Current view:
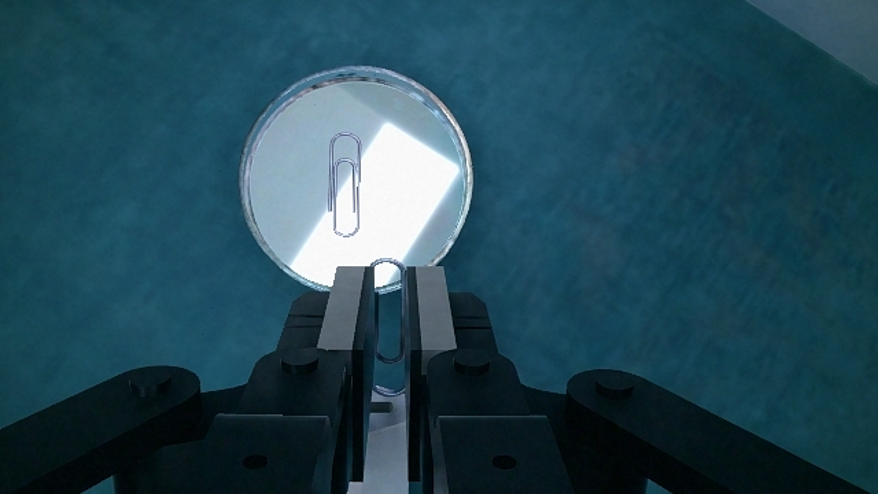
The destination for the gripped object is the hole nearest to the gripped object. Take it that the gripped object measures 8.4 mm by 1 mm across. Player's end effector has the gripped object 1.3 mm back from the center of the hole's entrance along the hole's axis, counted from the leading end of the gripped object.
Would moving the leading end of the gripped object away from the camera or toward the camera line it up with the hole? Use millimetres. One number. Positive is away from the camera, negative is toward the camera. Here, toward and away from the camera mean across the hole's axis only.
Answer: -1.6
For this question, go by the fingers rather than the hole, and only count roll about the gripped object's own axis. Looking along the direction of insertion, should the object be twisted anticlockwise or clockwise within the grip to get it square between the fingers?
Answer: anticlockwise
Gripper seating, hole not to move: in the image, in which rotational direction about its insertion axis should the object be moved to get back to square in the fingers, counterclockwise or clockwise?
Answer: Counterclockwise
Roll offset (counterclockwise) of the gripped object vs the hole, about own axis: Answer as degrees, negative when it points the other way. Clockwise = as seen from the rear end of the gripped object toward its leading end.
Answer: -7
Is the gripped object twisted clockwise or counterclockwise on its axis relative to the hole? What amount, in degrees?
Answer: Clockwise, 7 deg
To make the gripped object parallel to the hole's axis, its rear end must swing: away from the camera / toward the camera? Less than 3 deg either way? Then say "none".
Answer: none
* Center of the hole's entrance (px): (363, 407)
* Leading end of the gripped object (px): (388, 396)
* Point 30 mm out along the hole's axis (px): (362, 259)
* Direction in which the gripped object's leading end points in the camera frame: [-0.02, 0.94, 0.34]
